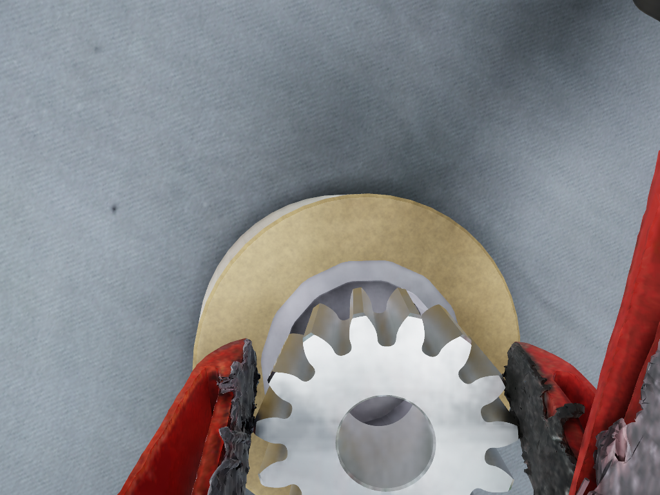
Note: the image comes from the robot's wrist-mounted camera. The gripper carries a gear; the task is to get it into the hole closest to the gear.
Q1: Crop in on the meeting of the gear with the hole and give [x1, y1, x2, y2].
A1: [170, 95, 570, 495]
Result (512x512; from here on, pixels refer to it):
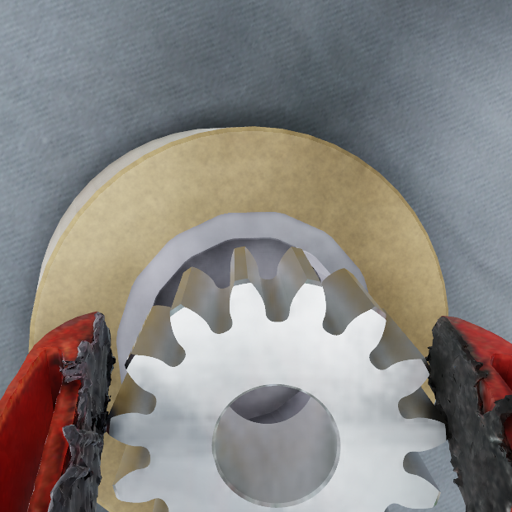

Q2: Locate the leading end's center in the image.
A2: (266, 376)

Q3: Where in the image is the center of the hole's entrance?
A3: (251, 343)

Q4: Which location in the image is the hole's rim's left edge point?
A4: (142, 349)

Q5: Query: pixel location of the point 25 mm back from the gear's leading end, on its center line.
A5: (275, 444)

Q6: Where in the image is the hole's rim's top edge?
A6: (251, 236)

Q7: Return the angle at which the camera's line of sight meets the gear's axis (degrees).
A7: 19°

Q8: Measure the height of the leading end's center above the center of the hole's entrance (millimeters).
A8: 29.1 mm

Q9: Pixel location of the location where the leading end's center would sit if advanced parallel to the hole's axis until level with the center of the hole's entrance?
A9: (227, 328)

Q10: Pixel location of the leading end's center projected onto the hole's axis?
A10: (296, 394)

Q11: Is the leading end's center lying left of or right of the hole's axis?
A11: left

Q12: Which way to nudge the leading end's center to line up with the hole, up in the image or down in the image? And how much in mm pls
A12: down, 3.3 mm

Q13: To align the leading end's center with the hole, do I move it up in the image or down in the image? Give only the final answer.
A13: down

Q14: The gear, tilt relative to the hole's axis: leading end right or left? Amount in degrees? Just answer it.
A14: right, 13°

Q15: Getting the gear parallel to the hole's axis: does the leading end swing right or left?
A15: left

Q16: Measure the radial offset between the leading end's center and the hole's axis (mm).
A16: 5.9 mm
